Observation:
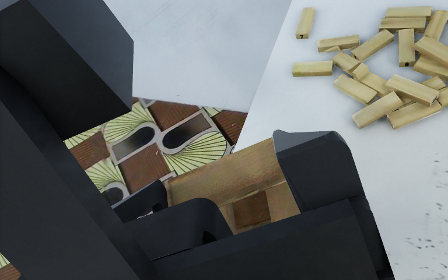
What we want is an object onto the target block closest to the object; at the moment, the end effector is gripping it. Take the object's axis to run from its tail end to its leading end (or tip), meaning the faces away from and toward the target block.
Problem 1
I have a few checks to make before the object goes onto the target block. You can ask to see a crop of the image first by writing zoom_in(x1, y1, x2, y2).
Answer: zoom_in(100, 80, 300, 280)
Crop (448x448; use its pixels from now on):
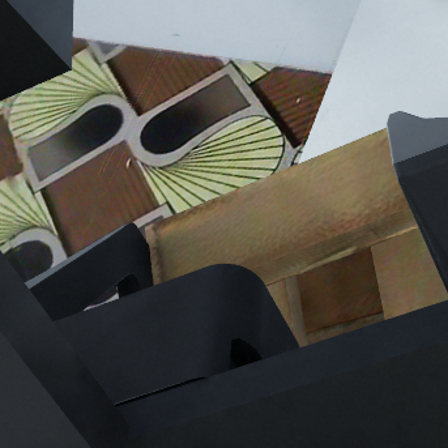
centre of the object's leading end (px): [293, 233]
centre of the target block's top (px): [341, 284]
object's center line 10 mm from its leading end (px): [279, 218]
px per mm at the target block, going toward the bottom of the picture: 3.2
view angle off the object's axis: 30 degrees
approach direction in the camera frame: [0.37, 0.47, 0.80]
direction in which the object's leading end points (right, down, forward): [0.37, 0.47, 0.80]
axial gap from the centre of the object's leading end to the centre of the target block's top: 46 mm
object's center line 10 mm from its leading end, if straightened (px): [279, 217]
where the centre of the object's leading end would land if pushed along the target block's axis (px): [348, 290]
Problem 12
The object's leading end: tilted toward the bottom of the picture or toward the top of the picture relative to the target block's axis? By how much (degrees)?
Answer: 0 degrees
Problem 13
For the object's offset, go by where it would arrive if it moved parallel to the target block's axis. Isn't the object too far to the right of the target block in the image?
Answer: Yes
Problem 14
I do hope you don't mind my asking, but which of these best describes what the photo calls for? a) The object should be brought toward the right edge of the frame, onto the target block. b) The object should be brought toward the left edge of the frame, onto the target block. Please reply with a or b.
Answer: b
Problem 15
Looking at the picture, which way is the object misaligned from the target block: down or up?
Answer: Down
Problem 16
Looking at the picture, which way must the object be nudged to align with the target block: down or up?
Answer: Up
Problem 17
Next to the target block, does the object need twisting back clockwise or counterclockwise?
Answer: clockwise
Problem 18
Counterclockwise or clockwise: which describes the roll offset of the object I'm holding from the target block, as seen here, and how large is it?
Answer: Counterclockwise, 5°.
